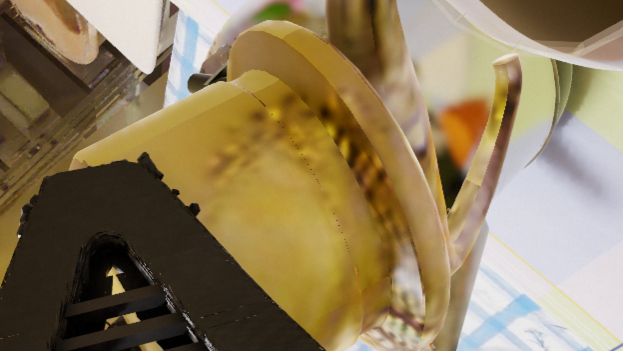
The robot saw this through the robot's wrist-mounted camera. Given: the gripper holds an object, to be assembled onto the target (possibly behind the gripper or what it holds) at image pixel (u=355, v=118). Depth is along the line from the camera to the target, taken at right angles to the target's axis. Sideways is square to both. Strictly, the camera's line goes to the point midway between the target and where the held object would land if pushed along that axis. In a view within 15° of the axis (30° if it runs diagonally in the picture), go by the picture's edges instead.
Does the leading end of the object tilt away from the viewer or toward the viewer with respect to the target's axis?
Toward

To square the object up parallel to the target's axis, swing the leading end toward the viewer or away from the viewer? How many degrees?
Away, 6°

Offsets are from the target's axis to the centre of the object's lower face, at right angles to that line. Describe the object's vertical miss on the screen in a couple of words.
Too far down

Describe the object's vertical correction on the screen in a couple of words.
Move it up
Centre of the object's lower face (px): (342,183)
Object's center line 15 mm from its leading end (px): (271,220)
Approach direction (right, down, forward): [0.68, -0.65, 0.35]
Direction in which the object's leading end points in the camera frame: [0.87, -0.44, 0.22]
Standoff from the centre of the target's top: 11.2 mm
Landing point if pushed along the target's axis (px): (379,145)
